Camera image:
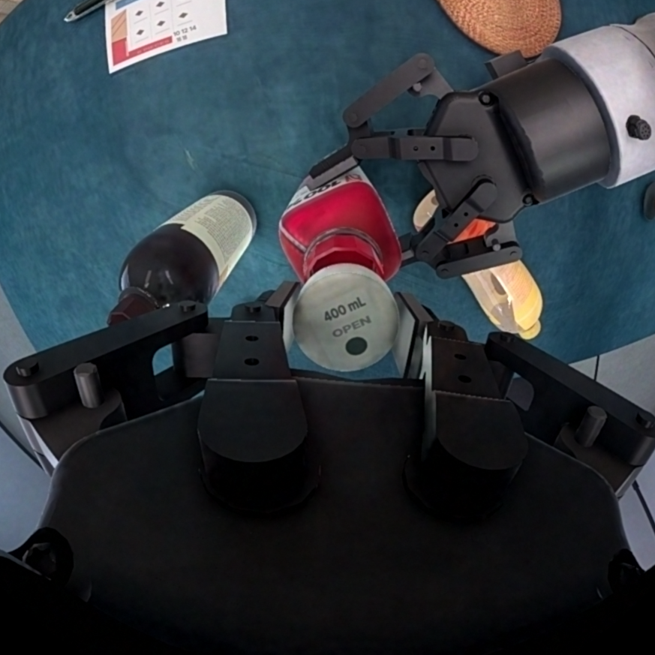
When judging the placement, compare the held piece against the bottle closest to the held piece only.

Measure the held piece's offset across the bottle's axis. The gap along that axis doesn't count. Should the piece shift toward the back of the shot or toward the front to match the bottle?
Toward the front

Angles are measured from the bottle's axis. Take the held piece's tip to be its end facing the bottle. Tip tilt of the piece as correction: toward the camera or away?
As correction, the tip should be tilted 15° toward the camera.
